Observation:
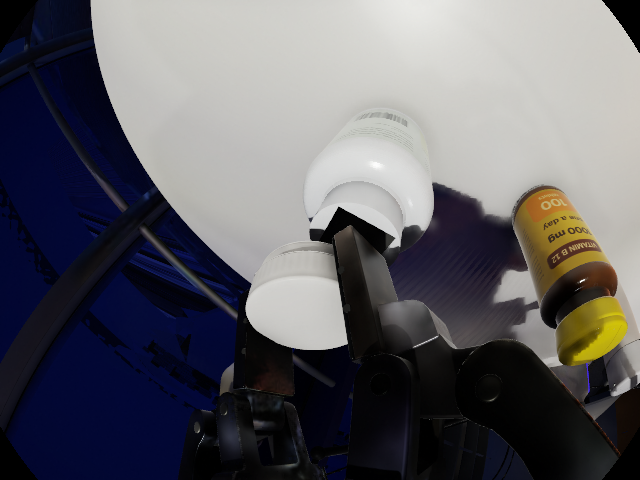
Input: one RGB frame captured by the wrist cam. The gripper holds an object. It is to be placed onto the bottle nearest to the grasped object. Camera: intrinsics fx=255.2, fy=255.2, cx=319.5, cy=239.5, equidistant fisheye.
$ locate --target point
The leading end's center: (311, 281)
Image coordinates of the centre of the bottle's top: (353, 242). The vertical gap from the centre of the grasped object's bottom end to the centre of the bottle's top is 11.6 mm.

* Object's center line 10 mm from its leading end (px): (309, 304)
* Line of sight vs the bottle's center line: 43°
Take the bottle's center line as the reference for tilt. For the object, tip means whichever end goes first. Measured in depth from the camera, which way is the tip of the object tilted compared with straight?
Away from the camera
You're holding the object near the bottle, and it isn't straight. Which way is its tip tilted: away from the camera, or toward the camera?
away
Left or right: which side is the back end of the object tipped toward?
Right
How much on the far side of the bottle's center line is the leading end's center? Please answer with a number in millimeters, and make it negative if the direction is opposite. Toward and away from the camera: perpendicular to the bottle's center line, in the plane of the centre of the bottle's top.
+14.0
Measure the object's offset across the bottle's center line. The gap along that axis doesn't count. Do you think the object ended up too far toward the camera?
No
